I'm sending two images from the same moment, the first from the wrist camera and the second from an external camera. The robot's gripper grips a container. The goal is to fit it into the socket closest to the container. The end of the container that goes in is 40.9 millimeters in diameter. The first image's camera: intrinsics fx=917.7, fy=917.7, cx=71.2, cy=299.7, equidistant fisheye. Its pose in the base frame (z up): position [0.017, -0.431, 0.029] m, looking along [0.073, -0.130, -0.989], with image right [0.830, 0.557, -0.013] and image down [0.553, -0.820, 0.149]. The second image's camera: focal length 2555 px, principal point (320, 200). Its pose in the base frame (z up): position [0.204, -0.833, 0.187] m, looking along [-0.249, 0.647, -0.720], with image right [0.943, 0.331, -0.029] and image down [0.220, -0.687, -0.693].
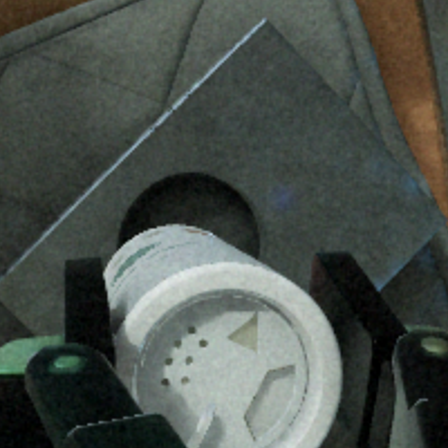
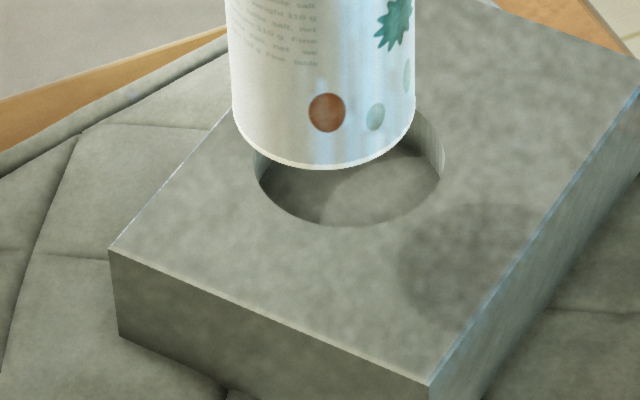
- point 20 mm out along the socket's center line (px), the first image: (202, 255)
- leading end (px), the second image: (324, 106)
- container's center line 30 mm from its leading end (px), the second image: (320, 7)
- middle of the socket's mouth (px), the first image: (193, 248)
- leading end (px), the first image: (175, 302)
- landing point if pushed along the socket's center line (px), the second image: (327, 197)
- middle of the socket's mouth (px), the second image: (348, 157)
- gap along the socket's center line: 2.97 cm
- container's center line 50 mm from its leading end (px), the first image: (198, 342)
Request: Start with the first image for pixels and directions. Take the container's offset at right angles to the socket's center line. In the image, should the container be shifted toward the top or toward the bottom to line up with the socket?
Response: Toward the top
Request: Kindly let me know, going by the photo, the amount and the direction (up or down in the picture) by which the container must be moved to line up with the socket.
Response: Up, 11.4 mm
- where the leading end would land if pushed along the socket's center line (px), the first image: (165, 287)
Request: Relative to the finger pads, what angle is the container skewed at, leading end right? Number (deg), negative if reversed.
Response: 1
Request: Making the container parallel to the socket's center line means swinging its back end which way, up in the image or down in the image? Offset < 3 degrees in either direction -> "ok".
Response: ok
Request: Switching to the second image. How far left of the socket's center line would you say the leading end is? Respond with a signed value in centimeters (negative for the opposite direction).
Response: 0.53
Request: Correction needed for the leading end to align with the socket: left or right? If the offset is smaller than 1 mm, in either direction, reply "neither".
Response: right
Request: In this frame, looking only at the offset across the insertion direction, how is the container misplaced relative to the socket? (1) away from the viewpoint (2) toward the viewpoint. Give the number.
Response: 2
